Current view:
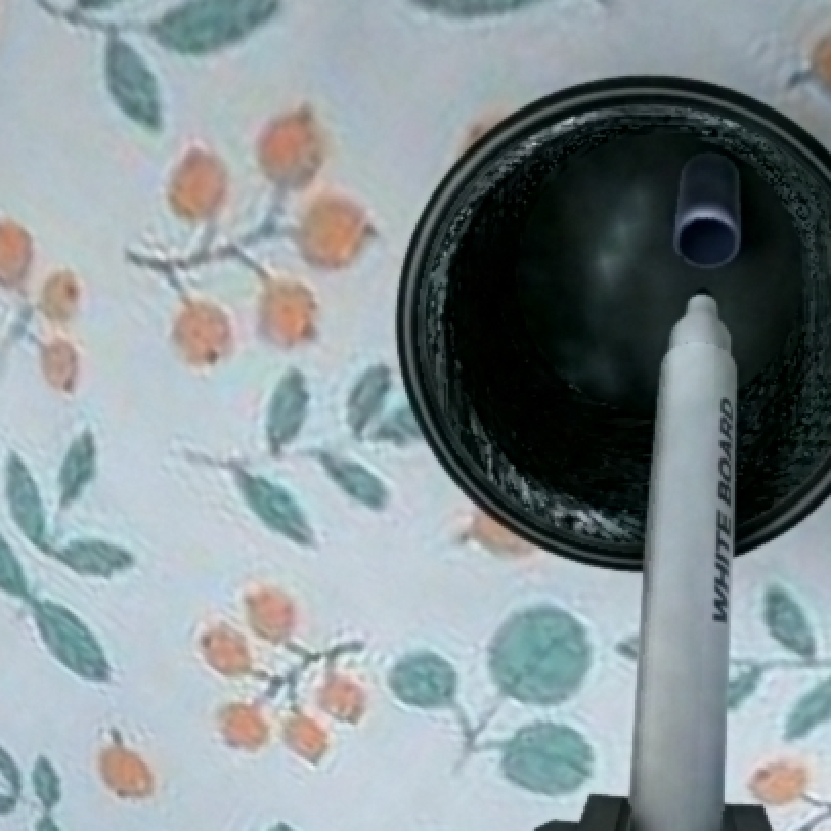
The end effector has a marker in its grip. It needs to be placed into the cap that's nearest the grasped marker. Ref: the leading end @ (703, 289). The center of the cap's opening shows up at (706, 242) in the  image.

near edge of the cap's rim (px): (708, 219)
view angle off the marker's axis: 39 deg
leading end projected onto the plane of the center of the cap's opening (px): (705, 236)
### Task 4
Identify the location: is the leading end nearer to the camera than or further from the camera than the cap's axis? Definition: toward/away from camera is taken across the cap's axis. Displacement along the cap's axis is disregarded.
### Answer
nearer
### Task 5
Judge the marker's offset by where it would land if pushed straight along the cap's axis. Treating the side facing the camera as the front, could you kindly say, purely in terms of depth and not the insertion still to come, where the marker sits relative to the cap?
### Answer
In front of it
